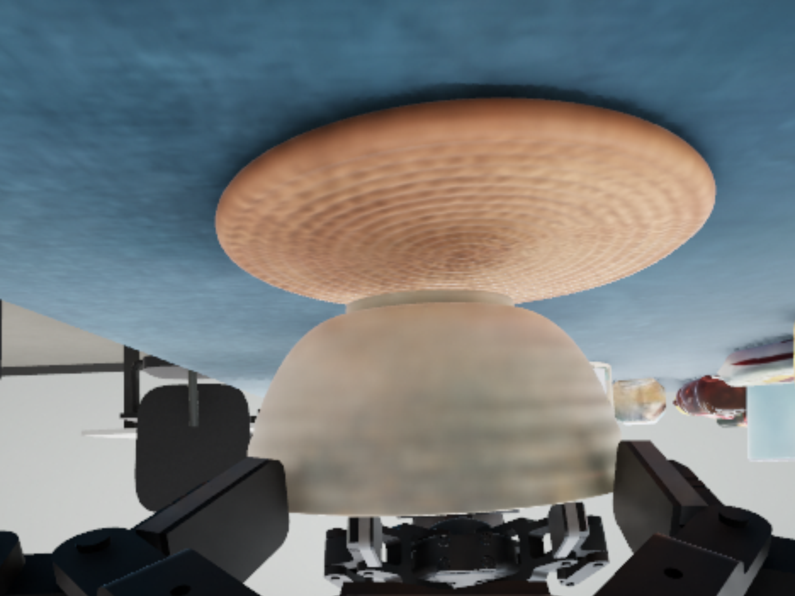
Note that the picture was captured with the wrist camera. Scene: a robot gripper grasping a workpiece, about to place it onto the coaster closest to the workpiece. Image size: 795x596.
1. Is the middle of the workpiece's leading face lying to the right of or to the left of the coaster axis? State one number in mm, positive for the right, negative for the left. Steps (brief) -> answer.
Leading end at [430, 304], coaster at [463, 255]
Gap along the axis ≈ 18.2 mm
Pushed straight on, it lands at [427, 249]
Its miss has a component of 35.6 px to the left
Scale that way ≈ 3.02 px/mm
Offset = 35.6 / 3.02 = 11.8 mm
Final answer: -11.8
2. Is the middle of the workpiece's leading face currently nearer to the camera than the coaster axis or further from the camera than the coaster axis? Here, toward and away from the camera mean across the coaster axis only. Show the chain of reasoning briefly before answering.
Leading end at [430, 304], coaster at [463, 255]
Gap along the axis ≈ 18.2 mm
Pushed straight on, it lands at [427, 249]
Its miss has a component of 8.4 px nearer to the camera
Scale that way ≈ 1.01 px/mm
Offset = 8.4 / 1.01 = 8.3 mm
Final answer: nearer
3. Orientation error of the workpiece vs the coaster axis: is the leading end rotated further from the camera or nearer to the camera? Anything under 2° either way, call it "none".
nearer
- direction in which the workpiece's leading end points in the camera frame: [-0.05, -1.00, 0.00]
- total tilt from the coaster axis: 5°
